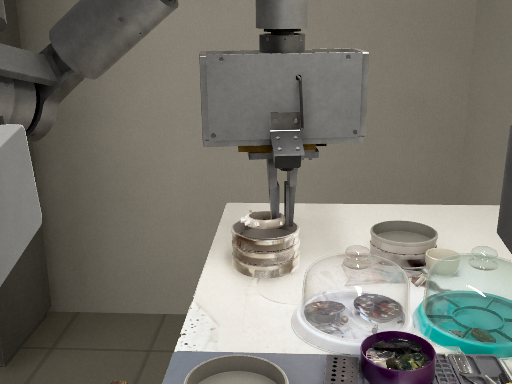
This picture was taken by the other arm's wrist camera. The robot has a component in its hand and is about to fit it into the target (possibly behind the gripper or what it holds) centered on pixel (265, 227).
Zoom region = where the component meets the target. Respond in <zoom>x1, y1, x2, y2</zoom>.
<zoom>210, 160, 320, 270</zoom>
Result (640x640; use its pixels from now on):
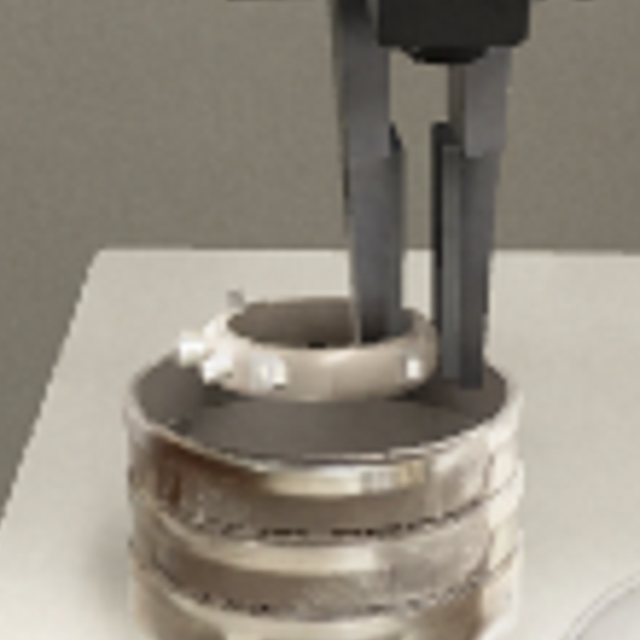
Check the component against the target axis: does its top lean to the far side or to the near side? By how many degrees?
4° to the far side
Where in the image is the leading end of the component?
(321,373)
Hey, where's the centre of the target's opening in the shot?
(321,390)
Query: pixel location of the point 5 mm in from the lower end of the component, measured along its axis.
(320,345)
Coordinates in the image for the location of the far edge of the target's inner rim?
(321,329)
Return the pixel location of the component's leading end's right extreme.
(436,372)
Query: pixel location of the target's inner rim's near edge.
(321,457)
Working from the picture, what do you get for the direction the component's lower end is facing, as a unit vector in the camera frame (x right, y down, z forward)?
[0.01, 0.98, 0.22]
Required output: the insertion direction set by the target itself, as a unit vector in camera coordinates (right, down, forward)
[0.01, 0.96, 0.29]
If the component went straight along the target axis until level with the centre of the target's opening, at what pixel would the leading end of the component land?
(321,389)
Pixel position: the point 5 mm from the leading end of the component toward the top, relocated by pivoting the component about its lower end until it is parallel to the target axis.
(320,345)
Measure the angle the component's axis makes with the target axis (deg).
4
